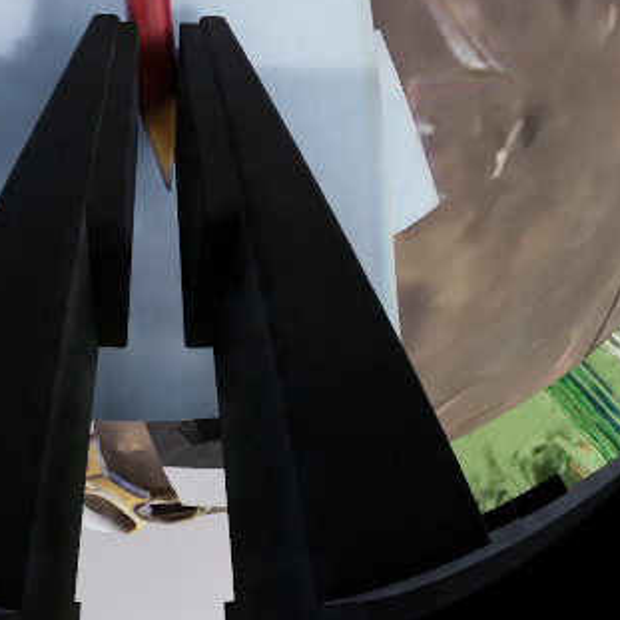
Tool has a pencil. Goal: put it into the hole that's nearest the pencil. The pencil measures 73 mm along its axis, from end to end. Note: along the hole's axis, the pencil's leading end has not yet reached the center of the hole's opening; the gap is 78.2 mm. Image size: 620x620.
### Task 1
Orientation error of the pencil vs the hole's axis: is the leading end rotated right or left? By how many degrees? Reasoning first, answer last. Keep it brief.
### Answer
Leading end at (169, 190)
30 mm back along its center line: (150, 21)
If it were straight, that would be at (129, 23)
The difference has a component of 19.8 px right
At about 6.38 px/mm, that's 19.8 / 6.38 = 3.1 mm
Its back end leans asin(3.1 / 30) = 6° that way, so its leading end points left
=> left, 6°
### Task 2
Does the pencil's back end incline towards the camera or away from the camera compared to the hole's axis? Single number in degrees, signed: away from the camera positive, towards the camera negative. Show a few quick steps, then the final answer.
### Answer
Leading end at (169, 190)
30 mm back along its center line: (150, 21)
If it were straight, that would be at (129, 23)
The difference has a component of 1.2 px towards the camera
At about 0.91 px/mm, that's 1.2 / 0.91 = 1.3 mm
Its back end leans asin(1.3 / 30) = 2° that way, so its leading end points away from the camera
=> -2
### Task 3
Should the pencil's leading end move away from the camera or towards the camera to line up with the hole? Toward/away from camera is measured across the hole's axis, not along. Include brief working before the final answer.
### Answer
Leading end at (169, 190), hole at (205, 425)
Gap along the axis ≈ 78.2 mm
Pushed straight in, it lands at (229, 428)
Its miss has a component of 9.1 px towards the camera
Scale that way ≈ 2.85 px/mm
Offset = 9.1 / 2.85 = 3.2 mm
=> away
